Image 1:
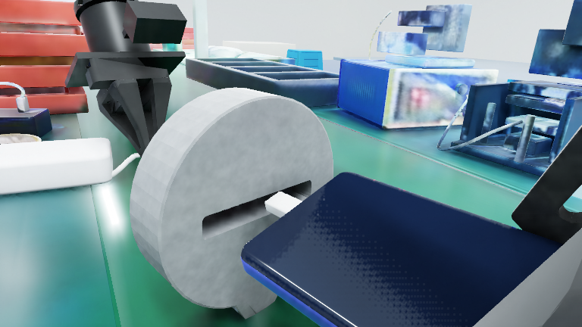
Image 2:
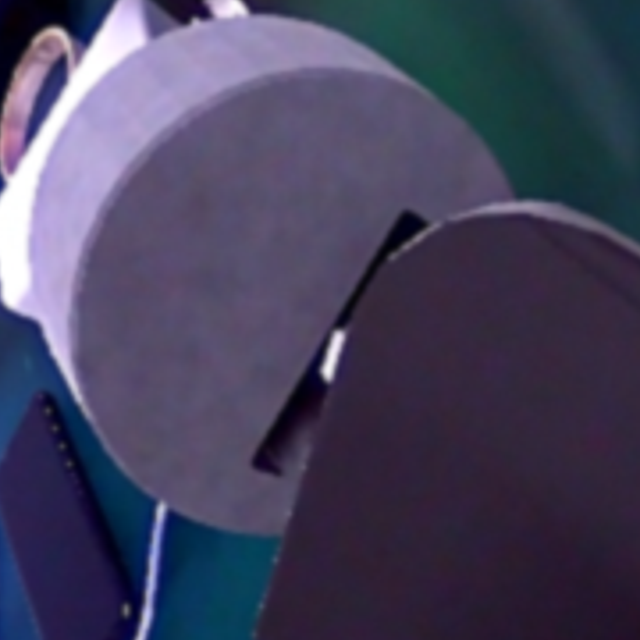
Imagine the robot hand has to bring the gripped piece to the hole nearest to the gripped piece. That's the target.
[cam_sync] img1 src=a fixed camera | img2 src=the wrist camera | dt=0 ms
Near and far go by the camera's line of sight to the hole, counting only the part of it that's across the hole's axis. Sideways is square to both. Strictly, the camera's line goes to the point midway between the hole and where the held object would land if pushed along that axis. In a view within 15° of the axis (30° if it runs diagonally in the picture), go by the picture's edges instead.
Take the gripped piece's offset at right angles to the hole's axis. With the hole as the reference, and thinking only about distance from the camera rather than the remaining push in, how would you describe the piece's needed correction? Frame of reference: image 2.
Further from the camera

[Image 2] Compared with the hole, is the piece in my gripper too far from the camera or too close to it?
It's too close to the camera.
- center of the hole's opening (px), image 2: (339, 355)
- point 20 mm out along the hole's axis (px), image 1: (291, 221)
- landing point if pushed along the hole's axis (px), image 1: (266, 197)

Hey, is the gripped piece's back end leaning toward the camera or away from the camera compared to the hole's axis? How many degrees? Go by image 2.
1 degree toward

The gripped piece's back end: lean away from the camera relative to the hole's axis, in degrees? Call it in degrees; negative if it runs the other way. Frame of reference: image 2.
-1
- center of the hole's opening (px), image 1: (263, 206)
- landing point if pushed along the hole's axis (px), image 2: (328, 341)
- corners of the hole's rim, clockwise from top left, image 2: (405, 204), (440, 234), (285, 478), (246, 466)

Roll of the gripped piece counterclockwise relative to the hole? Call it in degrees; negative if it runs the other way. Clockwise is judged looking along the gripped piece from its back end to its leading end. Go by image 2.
15
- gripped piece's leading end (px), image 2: (337, 352)
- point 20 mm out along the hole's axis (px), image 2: (380, 403)
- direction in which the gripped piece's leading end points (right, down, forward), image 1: [-0.71, -0.26, 0.66]
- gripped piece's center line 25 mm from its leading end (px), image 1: (310, 218)
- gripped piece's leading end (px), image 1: (272, 200)
